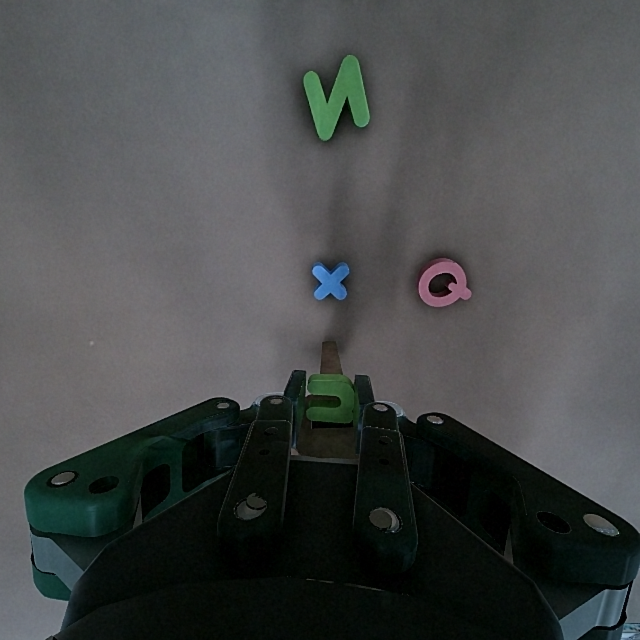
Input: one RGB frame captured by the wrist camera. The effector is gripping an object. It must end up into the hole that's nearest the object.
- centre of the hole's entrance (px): (334, 421)
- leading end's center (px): (331, 419)
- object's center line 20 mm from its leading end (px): (331, 383)
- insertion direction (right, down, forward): [0.03, 0.89, 0.46]
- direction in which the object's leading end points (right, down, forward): [0.00, 0.97, 0.23]
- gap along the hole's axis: 4.8 mm
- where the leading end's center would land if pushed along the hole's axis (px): (331, 425)
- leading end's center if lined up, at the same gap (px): (334, 414)
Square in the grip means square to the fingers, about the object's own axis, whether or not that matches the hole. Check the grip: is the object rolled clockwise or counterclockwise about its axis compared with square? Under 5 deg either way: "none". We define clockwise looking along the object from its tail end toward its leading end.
none
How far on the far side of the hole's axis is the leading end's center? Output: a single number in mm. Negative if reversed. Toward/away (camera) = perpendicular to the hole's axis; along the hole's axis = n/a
-3.2
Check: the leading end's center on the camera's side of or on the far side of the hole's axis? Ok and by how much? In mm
camera's side, 3.2 mm
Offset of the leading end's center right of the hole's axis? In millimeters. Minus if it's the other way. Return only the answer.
-1.9
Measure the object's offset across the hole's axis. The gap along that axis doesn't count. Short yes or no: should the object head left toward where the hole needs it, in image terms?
No
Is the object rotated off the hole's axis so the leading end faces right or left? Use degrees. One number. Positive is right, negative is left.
-1
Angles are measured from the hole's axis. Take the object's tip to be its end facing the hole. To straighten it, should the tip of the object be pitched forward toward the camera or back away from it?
The tip should be pitched back away from the camera.
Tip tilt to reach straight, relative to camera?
14° away from the camera.
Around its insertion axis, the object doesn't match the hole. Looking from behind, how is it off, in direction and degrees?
Clockwise by 3°
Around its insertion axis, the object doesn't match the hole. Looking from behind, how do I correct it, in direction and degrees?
Counter-clockwise by 3°
